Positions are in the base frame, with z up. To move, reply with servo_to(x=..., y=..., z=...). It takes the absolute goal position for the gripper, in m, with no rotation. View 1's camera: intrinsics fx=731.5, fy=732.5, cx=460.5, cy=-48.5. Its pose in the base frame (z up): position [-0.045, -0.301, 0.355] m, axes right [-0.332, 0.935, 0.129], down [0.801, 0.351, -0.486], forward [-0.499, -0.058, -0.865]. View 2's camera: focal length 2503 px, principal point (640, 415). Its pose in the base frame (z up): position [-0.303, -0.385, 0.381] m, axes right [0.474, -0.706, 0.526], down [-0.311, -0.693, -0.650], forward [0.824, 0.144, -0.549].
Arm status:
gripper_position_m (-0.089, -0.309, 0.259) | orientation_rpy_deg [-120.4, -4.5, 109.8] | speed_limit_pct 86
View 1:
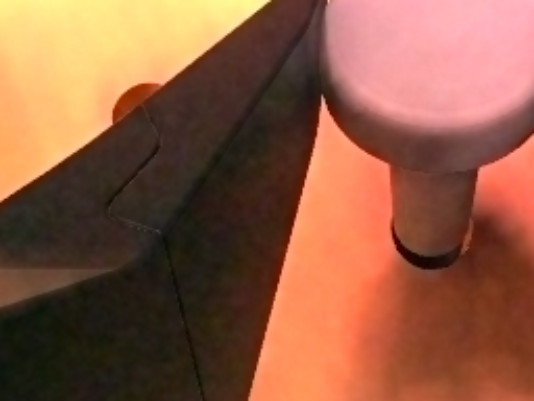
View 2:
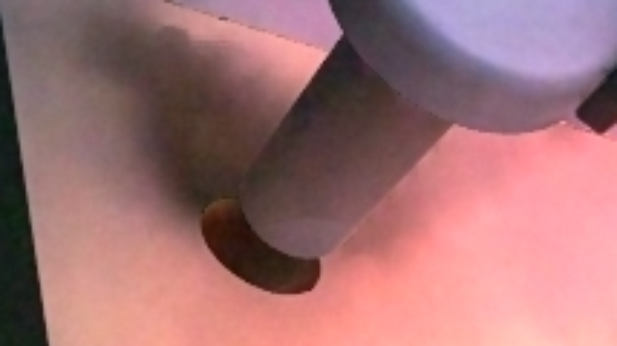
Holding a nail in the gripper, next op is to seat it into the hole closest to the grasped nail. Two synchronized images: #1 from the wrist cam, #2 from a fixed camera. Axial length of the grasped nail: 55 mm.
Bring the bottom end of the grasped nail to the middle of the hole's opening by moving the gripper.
servo_to(x=-0.089, y=-0.308, z=0.252)
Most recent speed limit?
86%
